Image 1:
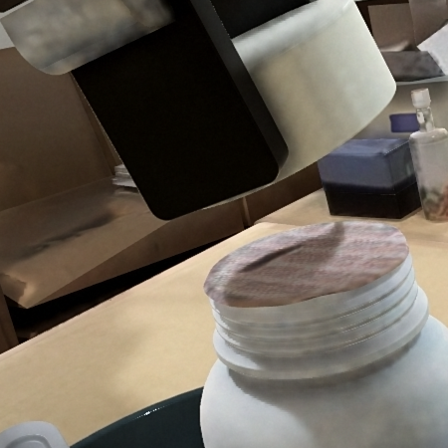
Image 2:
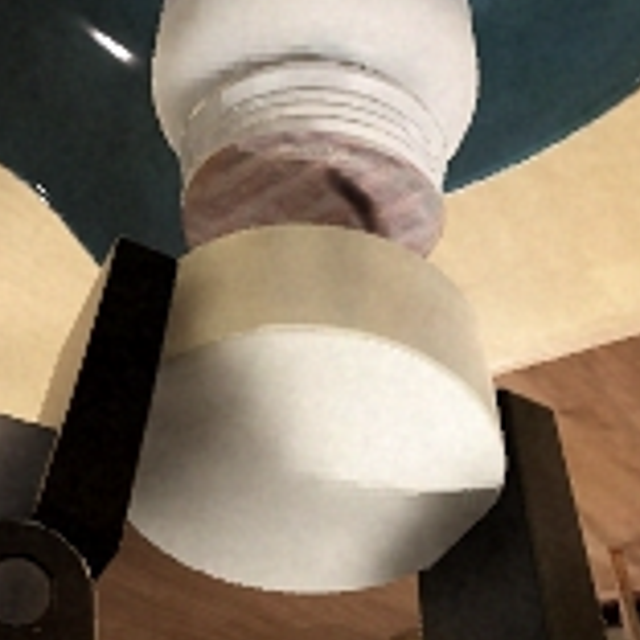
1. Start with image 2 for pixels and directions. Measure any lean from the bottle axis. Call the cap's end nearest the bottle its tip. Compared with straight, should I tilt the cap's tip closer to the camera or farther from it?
Closer to the camera.

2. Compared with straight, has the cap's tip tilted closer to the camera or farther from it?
Farther from the camera.
